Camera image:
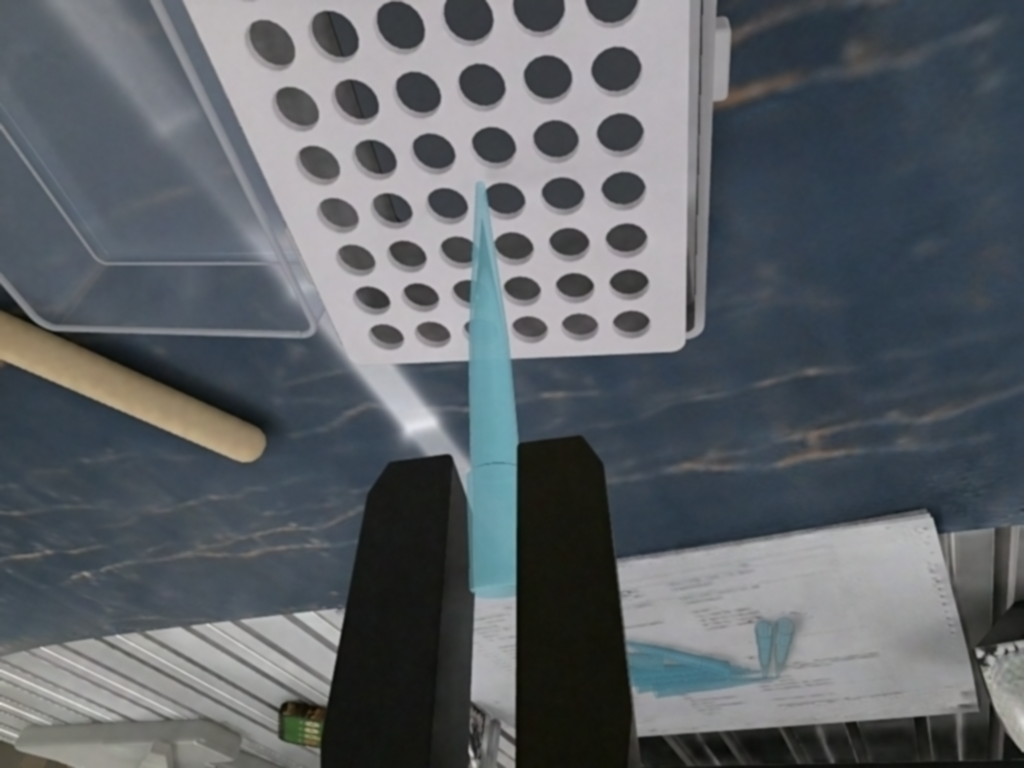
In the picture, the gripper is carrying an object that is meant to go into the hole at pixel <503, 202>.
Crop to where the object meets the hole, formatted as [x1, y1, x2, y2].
[350, 10, 640, 300]
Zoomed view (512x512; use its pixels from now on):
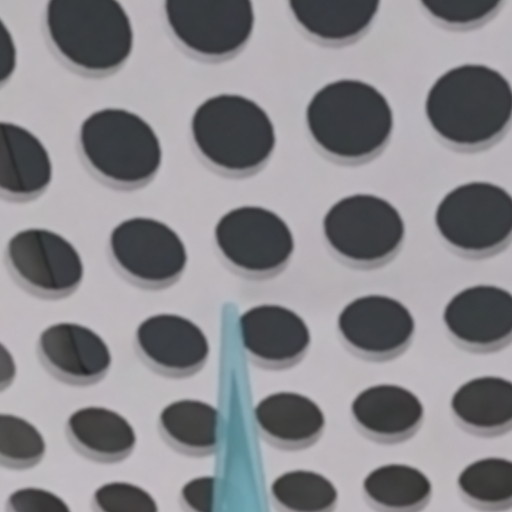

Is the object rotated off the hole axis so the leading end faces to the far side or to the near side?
Near side

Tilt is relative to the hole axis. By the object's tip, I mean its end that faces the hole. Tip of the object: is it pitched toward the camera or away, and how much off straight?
Toward, 13°

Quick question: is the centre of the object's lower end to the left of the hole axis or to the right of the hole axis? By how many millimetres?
4.7 mm left

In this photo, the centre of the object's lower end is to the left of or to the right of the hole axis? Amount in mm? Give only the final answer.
4.7 mm left

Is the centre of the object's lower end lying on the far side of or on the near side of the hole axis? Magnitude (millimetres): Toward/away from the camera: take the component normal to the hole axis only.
3.8 mm to the near side

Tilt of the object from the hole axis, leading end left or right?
Left

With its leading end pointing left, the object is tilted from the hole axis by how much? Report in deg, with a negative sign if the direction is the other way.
12
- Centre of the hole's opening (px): (271, 339)
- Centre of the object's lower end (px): (229, 307)
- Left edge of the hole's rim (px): (234, 330)
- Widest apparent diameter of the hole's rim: 76 px
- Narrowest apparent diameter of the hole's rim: 64 px
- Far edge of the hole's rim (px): (264, 370)
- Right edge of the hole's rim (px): (309, 348)
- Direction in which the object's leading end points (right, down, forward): [-0.06, -0.89, 0.45]
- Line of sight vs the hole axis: 34°
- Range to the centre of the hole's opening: 13.4 cm
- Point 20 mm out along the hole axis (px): (247, 464)
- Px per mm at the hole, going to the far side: 8.4
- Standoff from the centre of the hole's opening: 1.9 mm
